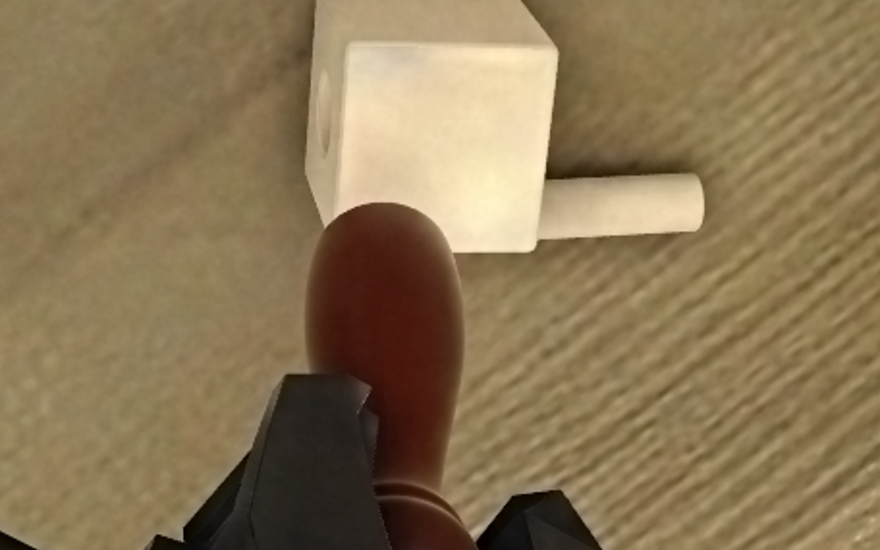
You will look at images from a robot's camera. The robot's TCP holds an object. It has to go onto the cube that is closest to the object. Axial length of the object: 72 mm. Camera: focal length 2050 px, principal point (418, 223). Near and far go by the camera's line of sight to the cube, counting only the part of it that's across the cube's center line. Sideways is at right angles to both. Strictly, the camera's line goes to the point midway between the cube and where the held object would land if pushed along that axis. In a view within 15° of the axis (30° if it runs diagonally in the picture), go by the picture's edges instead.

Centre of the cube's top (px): (446, 155)
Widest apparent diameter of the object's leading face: 141 px
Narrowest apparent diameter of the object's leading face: 121 px
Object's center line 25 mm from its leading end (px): (385, 370)
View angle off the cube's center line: 26°
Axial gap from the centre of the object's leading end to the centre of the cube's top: 22.3 mm
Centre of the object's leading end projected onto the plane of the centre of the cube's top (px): (353, 188)
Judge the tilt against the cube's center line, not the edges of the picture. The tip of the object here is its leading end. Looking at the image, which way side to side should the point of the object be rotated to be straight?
Left
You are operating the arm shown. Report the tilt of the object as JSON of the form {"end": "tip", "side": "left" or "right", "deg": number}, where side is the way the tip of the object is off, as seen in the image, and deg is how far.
{"end": "tip", "side": "right", "deg": 10}
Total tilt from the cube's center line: 10°
